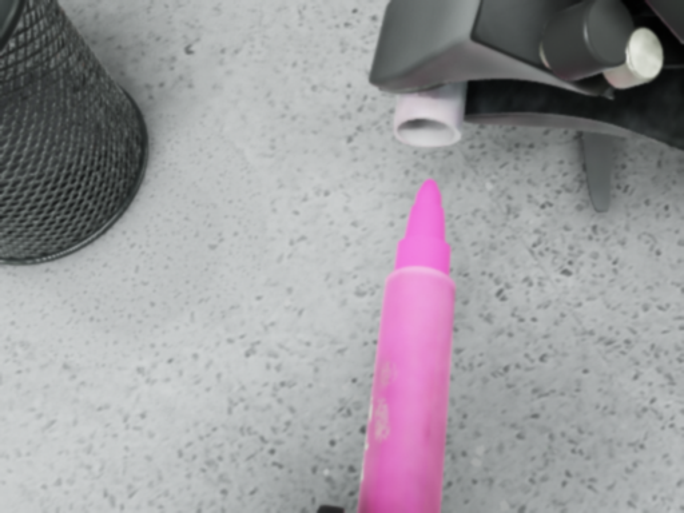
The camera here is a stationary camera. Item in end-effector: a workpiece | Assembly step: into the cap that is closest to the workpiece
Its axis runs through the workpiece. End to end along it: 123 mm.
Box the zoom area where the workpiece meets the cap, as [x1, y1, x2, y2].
[330, 90, 540, 300]
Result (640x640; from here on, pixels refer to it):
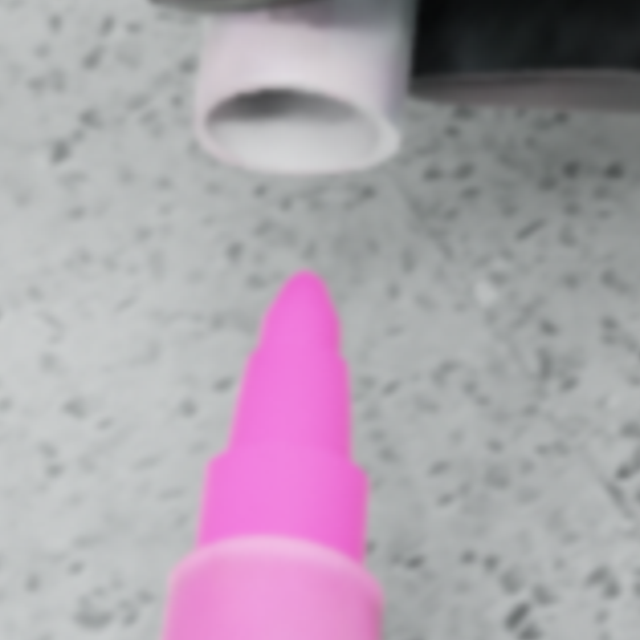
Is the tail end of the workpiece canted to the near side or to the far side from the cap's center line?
Near side
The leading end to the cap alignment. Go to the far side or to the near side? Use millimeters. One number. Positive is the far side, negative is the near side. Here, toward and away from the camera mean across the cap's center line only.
-8.0
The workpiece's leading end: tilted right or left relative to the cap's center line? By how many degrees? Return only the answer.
Left, 1°
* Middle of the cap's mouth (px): x=292, y=131
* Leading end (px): x=306, y=274
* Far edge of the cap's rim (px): x=288, y=169
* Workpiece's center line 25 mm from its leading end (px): x=276, y=581
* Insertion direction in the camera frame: [0.14, -0.95, 0.28]
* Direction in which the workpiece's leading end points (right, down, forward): [0.13, -0.90, 0.42]
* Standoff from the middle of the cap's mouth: 7.5 mm
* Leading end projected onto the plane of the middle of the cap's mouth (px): x=317, y=182
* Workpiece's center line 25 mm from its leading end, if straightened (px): x=268, y=597
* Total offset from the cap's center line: 8.3 mm
